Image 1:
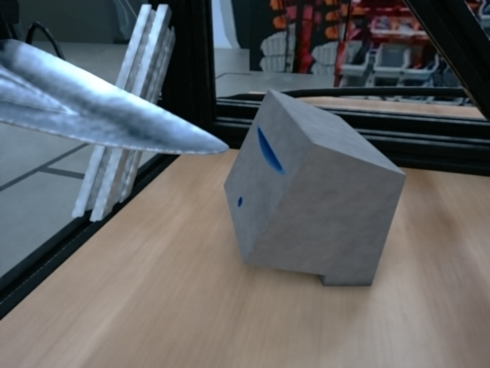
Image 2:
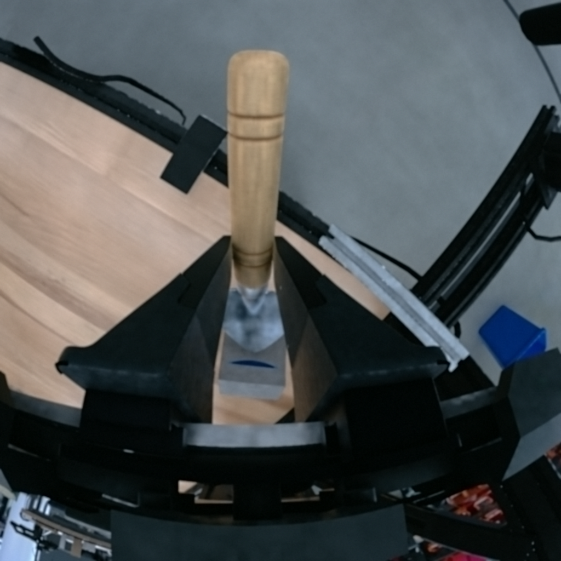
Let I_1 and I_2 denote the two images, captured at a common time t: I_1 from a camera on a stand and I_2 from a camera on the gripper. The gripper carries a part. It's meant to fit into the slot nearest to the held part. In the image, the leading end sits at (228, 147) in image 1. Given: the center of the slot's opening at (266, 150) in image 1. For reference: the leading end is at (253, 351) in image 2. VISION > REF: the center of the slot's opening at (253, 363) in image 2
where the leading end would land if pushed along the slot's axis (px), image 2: (252, 359)
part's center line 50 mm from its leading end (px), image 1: (66, 106)
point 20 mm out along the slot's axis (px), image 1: (216, 134)
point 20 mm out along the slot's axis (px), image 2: (255, 352)
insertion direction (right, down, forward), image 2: [-0.17, 0.63, 0.75]
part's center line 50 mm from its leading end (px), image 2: (253, 313)
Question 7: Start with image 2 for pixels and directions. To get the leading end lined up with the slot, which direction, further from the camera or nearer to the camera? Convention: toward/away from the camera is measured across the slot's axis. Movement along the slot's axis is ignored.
nearer
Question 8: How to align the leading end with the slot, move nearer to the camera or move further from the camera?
nearer
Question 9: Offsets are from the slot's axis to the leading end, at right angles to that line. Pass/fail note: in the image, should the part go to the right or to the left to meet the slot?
To the right
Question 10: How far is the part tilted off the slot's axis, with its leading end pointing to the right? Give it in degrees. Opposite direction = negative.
5
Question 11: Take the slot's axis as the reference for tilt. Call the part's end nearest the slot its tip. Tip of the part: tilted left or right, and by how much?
Right by 5°
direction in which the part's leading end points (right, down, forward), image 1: [0.87, 0.17, 0.46]
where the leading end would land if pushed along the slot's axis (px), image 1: (263, 158)
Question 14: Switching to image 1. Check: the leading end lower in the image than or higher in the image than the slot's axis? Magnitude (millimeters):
lower, 3.1 mm
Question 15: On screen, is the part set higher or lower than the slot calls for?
lower
